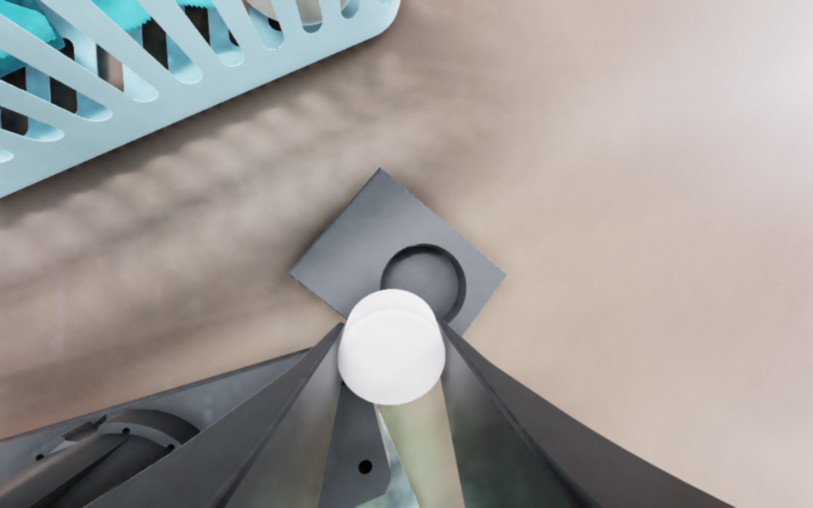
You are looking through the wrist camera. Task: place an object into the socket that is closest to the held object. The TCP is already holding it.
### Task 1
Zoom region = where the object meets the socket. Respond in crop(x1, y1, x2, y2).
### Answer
crop(220, 178, 550, 508)
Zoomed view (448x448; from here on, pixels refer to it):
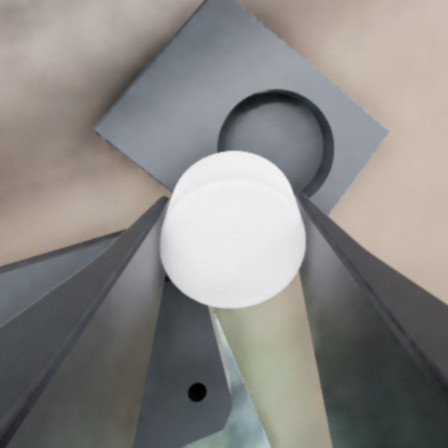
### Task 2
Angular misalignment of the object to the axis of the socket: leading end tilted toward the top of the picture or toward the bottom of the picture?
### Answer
up
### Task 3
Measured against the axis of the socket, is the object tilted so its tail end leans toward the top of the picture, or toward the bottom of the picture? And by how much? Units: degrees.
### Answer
16° down
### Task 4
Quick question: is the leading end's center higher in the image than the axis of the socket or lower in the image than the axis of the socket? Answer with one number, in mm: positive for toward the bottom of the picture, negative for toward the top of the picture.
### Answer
18.2
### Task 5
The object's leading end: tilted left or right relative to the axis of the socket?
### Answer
right
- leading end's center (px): (233,208)
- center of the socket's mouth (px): (277,148)
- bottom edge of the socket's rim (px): (277,209)
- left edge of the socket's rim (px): (217,149)
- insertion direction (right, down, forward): [-0.13, 0.05, 0.99]
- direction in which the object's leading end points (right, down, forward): [-0.06, -0.22, 0.97]
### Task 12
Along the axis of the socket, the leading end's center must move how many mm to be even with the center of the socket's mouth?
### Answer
Can't tell exactly when looking along the axis: roughly 3 to 15 mm. A side view would settle it.
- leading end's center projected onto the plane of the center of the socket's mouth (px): (231,202)
